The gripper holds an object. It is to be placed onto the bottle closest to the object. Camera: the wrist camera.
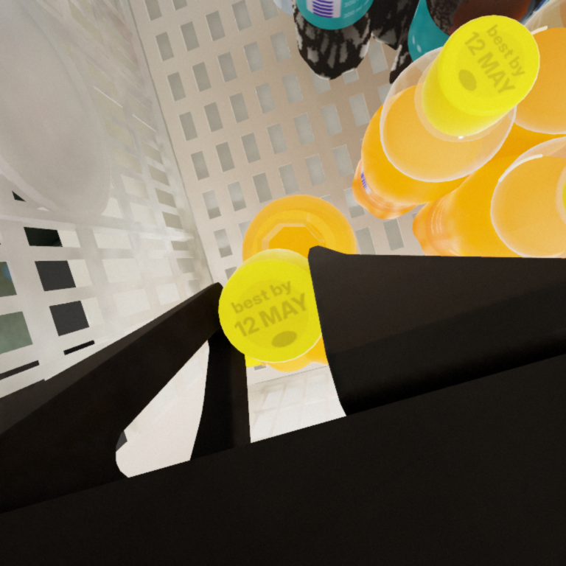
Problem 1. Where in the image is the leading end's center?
(278, 293)
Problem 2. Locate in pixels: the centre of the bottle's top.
(290, 252)
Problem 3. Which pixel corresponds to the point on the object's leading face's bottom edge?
(279, 336)
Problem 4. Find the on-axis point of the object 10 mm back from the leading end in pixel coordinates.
(275, 304)
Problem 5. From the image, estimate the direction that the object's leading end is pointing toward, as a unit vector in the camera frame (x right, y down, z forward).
[0.08, -0.25, 0.97]
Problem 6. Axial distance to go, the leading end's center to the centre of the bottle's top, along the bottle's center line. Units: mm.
Can't tell exactly when looking along the axis: about 2 to 15 mm. A side view would help.
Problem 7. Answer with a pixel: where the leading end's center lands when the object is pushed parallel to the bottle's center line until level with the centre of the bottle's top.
(282, 290)
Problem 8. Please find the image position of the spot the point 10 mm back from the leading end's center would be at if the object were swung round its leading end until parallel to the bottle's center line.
(273, 297)
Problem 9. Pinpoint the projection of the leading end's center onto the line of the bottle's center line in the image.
(286, 252)
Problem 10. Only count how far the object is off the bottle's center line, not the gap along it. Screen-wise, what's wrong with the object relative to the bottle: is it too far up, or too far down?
It's too far down on the screen.
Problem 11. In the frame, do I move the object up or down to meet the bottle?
up
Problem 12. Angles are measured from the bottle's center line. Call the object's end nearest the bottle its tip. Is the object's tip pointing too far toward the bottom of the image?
No
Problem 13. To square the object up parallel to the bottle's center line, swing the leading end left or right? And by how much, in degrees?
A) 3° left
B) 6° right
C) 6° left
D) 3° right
D
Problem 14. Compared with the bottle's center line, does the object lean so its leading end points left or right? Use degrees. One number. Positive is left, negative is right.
3
